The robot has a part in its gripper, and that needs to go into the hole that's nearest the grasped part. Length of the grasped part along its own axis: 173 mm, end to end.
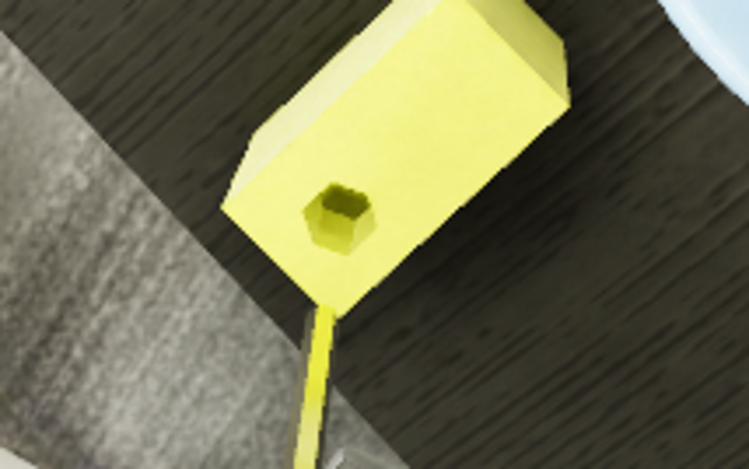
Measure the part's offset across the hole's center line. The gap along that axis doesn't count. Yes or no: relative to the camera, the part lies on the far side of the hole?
Yes

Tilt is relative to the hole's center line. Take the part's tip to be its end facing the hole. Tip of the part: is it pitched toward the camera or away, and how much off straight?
Toward, 8°

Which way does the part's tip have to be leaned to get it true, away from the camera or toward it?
Away
